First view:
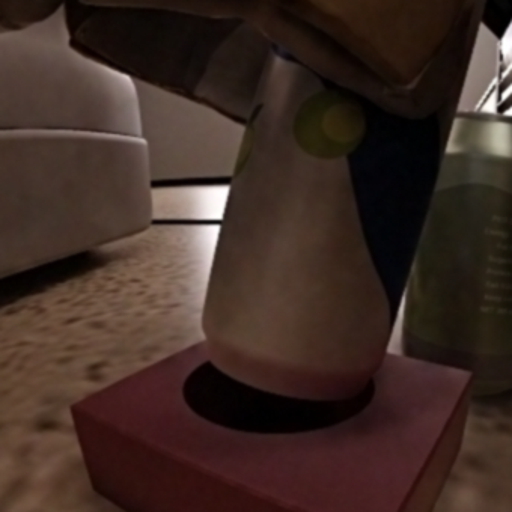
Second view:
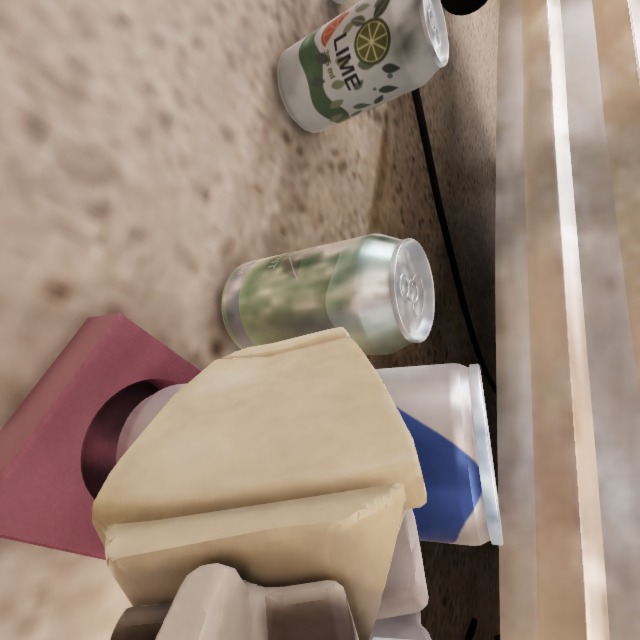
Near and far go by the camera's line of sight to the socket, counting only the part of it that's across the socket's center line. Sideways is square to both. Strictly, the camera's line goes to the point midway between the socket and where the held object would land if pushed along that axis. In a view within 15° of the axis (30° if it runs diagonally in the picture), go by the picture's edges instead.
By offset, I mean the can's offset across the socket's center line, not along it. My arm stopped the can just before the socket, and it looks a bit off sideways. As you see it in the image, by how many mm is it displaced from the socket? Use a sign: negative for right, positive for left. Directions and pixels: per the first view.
-2.2 mm
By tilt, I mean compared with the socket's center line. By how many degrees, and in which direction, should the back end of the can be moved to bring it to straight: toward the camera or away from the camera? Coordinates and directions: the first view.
4°, toward the camera
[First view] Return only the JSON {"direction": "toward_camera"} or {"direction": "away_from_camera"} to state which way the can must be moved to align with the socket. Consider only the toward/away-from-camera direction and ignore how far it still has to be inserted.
{"direction": "away_from_camera"}
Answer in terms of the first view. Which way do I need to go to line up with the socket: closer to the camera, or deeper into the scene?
Deeper into the scene.
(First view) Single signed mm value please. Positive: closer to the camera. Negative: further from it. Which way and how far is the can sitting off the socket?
0.9
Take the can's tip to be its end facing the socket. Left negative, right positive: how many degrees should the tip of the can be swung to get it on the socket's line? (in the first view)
13°
